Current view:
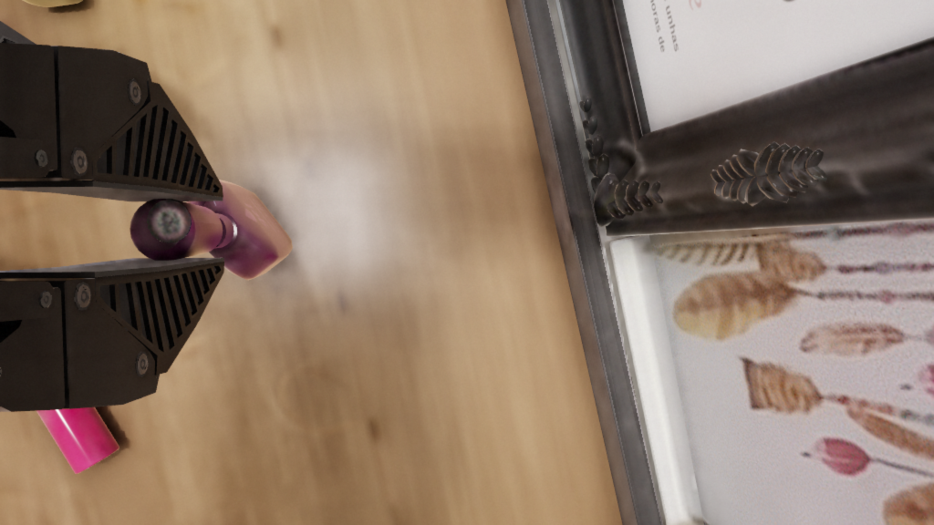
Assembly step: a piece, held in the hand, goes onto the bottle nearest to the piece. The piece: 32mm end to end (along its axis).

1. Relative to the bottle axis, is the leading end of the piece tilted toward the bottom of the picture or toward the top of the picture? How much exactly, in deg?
1.1° down
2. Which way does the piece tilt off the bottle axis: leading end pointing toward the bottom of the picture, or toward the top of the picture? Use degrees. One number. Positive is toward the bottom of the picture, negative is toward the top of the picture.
+1.1
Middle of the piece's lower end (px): [198, 230]
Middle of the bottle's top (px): [207, 231]
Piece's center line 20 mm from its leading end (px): [175, 229]
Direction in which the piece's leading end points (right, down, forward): [-0.05, -0.04, 1.00]
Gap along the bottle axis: 2.9 mm
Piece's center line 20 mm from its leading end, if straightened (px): [175, 231]
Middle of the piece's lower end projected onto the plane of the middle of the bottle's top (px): [202, 230]
